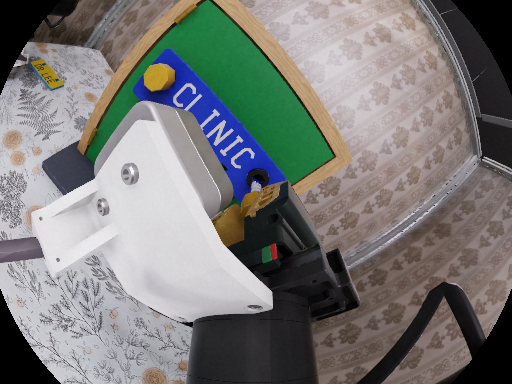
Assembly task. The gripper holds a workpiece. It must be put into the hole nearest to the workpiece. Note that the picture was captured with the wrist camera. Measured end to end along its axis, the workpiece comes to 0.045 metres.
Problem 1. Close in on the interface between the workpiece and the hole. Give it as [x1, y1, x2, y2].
[190, 120, 290, 220]
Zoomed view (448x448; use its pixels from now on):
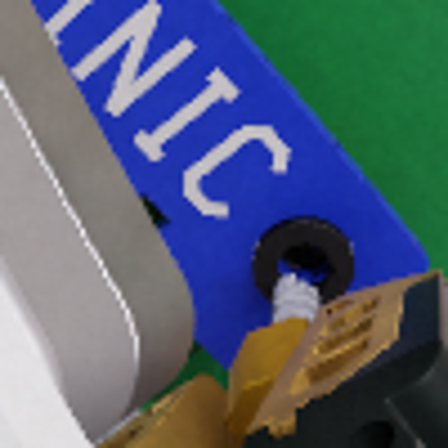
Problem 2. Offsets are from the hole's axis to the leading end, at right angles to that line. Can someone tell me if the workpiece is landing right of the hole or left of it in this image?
It's landing left of it.
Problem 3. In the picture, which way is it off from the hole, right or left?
left
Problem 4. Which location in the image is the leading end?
[295, 291]
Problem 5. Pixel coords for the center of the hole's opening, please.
[303, 269]
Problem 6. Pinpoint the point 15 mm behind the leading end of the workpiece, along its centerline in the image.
[296, 330]
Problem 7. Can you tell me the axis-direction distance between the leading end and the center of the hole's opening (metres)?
0.0098
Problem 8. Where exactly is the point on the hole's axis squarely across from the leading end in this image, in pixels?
[304, 290]
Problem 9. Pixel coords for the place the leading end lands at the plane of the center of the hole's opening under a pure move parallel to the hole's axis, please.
[295, 270]
